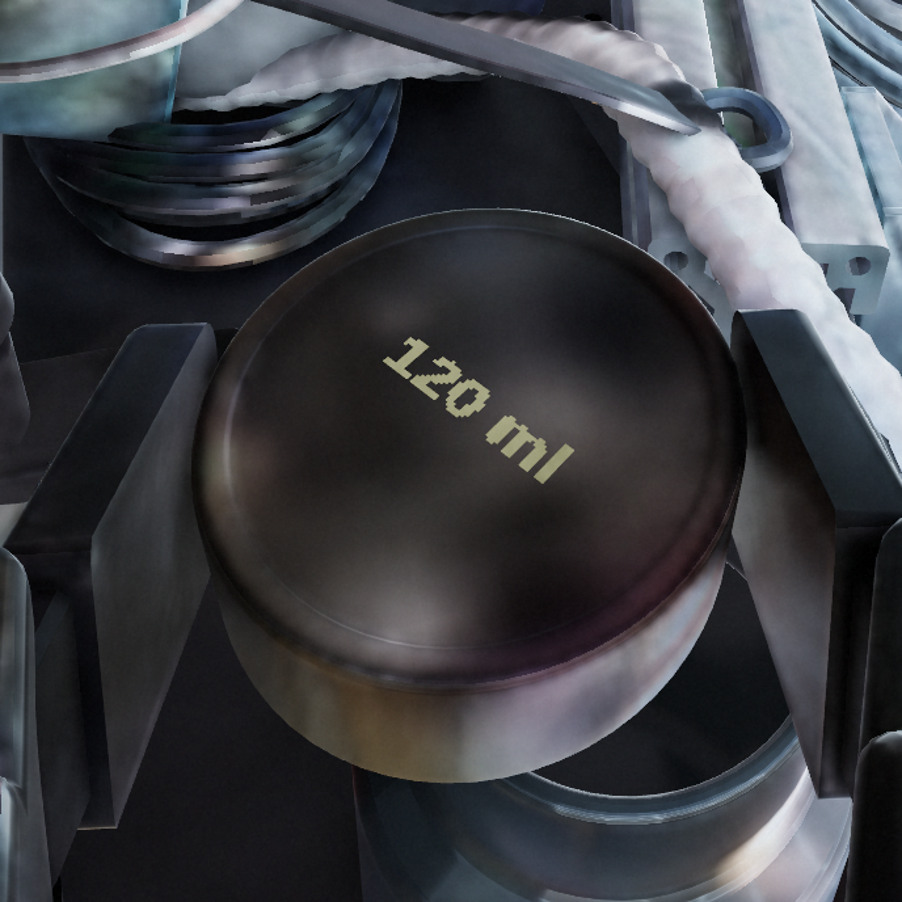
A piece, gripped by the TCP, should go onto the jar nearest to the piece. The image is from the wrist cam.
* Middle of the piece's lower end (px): [477, 510]
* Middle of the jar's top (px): [625, 589]
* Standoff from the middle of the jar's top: 17 mm
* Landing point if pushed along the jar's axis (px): [475, 617]
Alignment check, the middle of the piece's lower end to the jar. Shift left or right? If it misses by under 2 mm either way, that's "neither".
Right
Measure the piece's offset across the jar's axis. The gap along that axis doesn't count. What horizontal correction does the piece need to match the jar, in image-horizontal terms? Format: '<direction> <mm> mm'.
right 15 mm
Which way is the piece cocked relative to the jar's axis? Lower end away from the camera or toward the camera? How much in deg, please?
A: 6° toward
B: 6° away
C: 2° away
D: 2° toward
B
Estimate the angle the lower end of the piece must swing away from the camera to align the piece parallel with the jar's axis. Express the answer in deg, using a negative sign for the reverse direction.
-6
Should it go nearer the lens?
No
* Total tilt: 6°
